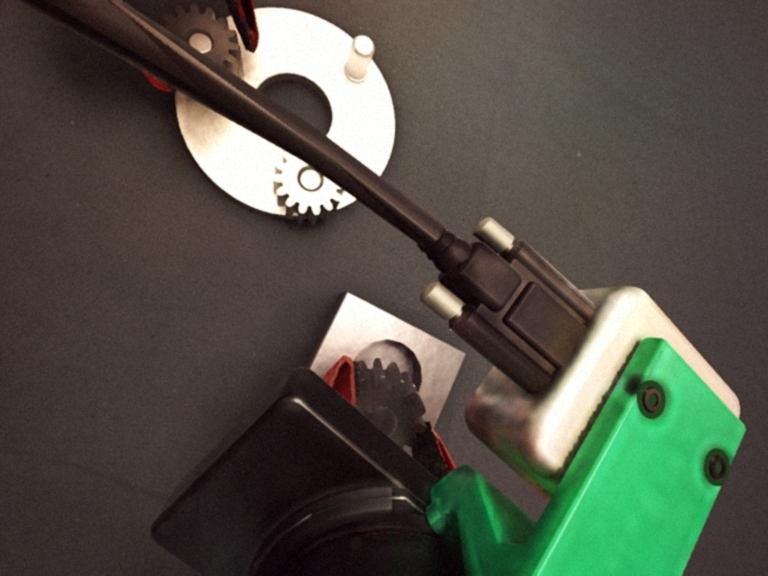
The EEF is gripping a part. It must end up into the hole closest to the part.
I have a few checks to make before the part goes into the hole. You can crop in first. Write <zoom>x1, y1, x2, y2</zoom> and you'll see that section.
<zoom>250, 250, 490, 490</zoom>
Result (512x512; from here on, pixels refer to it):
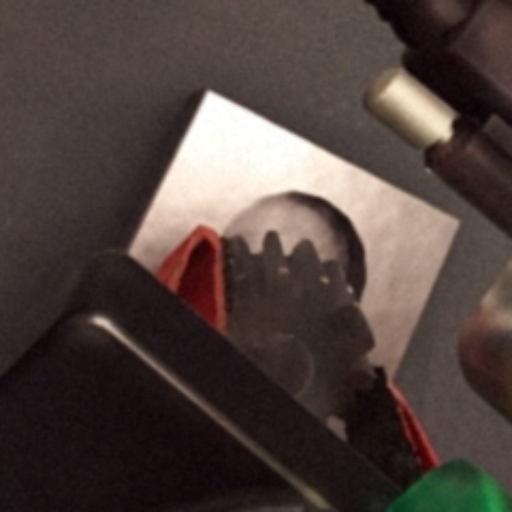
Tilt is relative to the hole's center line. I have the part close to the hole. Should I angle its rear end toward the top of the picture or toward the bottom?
Top
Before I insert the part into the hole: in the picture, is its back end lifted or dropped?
Dropped
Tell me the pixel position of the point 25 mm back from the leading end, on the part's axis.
(275, 368)
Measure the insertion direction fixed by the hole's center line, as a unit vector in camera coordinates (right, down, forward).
[-0.27, 0.05, 0.96]
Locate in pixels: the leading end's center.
(265, 316)
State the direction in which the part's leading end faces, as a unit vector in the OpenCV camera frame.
[-0.10, -0.13, 0.99]
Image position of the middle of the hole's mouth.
(290, 273)
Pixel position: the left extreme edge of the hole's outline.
(209, 277)
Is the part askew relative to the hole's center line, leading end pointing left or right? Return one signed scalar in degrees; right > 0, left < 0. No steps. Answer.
9
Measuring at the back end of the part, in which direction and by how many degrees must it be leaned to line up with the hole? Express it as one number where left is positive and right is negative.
-9°
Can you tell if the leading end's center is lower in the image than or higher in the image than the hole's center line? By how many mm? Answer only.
Lower, 3.3 mm
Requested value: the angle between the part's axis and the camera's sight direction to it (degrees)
24°
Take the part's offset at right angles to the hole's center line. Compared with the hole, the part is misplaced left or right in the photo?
Left
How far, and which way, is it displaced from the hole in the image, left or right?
15.8 mm left
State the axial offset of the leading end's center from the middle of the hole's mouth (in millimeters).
34.7 mm
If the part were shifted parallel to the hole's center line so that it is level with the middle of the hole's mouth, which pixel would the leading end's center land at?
(235, 287)
